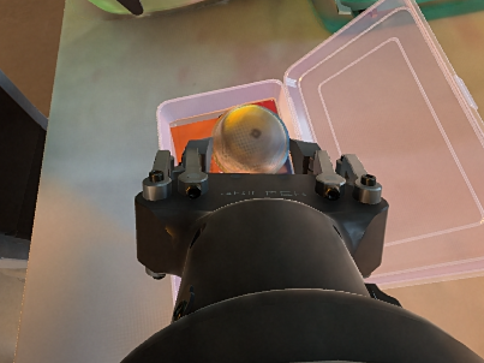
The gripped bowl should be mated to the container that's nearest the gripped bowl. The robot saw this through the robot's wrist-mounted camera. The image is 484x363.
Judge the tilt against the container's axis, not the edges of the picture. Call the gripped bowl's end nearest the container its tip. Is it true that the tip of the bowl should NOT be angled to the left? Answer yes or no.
yes

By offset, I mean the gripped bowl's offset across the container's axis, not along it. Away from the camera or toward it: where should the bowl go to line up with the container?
Toward it

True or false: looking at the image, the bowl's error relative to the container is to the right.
True

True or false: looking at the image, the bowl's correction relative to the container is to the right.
False

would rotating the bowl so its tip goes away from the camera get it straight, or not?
no
